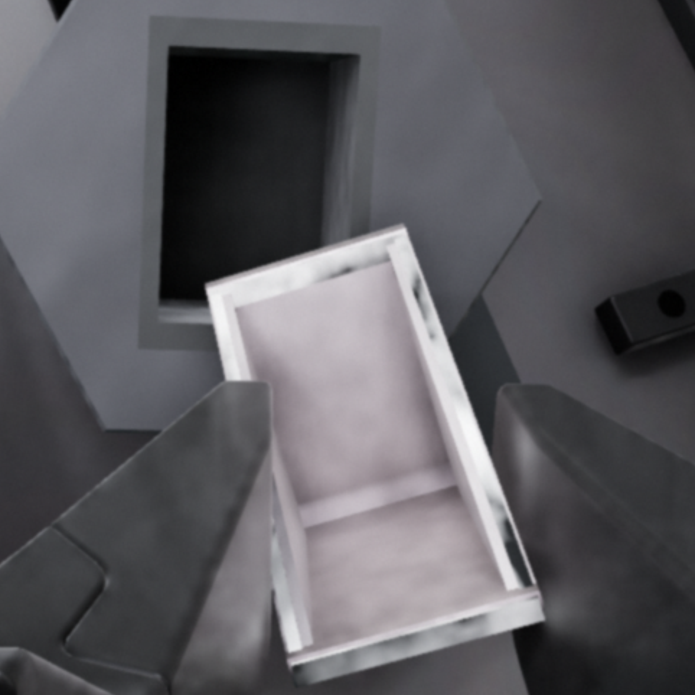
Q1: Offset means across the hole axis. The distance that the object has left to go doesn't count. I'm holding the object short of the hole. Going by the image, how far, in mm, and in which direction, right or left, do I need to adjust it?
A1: 6.4 mm, left

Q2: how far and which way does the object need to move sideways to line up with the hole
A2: 6.4 mm left

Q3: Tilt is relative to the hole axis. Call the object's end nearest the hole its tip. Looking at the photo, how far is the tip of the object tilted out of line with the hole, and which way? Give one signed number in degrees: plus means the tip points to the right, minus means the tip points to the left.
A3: 7°

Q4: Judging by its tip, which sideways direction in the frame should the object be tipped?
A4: Left

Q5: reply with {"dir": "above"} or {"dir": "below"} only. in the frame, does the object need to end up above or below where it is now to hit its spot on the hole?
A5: {"dir": "above"}

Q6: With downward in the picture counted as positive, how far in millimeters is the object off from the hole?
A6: +17.9 mm

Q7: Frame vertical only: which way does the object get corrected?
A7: Toward the top

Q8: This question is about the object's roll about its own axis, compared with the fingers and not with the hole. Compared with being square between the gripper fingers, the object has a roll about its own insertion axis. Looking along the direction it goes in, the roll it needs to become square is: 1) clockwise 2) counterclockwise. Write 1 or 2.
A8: 1

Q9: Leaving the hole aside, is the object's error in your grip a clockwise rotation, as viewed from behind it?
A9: No

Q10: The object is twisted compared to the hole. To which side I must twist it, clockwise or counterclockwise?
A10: Clockwise

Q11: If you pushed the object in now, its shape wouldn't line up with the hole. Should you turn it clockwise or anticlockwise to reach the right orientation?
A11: Turn it clockwise.

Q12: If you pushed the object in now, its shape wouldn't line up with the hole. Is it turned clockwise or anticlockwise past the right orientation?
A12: It's turned anticlockwise past it.
